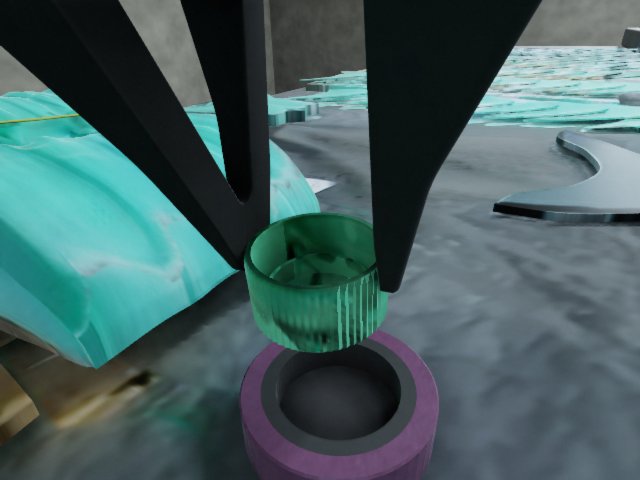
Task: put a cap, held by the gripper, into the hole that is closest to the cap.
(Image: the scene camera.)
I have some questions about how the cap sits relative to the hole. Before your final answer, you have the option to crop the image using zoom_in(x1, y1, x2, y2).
zoom_in(130, 160, 450, 480)
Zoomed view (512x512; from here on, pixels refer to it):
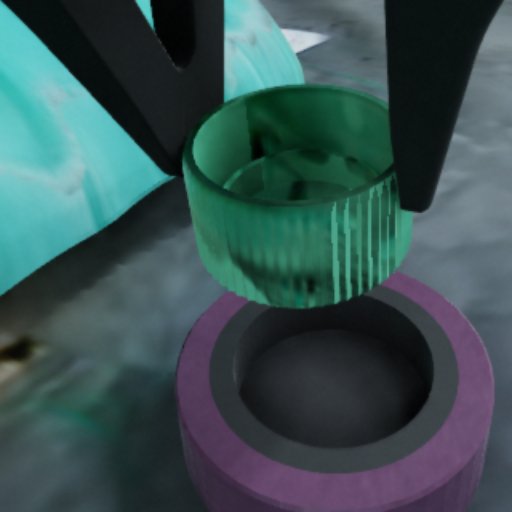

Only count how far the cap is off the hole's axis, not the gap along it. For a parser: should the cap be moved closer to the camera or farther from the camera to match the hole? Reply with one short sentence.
It should be moved farther from the camera.

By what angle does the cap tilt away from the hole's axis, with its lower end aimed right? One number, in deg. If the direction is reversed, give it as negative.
2

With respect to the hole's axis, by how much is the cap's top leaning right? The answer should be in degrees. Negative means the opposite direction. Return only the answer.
-2

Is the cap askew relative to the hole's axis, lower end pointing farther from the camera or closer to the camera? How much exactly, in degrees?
4° farther

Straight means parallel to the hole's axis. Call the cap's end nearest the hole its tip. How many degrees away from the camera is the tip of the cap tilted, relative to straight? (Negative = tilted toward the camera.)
4°

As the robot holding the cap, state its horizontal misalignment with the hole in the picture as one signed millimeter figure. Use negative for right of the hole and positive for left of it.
+4.3 mm

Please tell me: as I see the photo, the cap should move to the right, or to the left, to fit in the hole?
To the right

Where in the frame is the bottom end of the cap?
x=304, y=232

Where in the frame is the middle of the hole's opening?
x=332, y=358

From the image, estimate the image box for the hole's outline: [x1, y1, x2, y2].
[233, 290, 433, 448]

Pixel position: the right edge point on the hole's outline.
x=432, y=358

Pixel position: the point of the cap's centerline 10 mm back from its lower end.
x=300, y=178

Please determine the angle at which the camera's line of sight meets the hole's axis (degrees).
43

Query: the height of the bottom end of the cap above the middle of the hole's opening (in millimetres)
27.8

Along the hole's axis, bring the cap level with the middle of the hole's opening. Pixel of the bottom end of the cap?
x=307, y=366

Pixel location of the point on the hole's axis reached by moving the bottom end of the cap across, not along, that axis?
x=333, y=226

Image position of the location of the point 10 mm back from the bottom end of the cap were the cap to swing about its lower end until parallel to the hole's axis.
x=303, y=175

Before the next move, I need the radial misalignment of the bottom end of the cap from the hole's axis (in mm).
4.6
